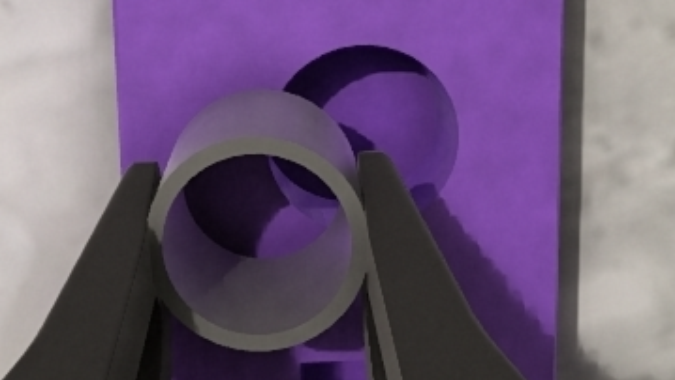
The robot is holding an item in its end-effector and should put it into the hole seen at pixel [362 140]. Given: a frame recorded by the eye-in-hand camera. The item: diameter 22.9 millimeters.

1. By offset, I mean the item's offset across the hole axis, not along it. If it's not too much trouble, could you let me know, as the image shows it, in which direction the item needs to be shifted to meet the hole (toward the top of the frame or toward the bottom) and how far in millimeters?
Toward the top of the frame, 4.4 mm
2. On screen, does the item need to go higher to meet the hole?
Yes
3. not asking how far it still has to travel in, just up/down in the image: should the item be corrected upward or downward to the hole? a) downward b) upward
b
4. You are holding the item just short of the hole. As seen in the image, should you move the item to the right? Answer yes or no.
Yes
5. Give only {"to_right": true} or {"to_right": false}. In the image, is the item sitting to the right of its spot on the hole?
{"to_right": false}
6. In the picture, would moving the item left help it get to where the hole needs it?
No
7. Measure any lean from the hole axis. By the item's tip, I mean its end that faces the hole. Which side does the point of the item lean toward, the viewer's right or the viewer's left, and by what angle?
The viewer's right, 5°
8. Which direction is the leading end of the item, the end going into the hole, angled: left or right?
right
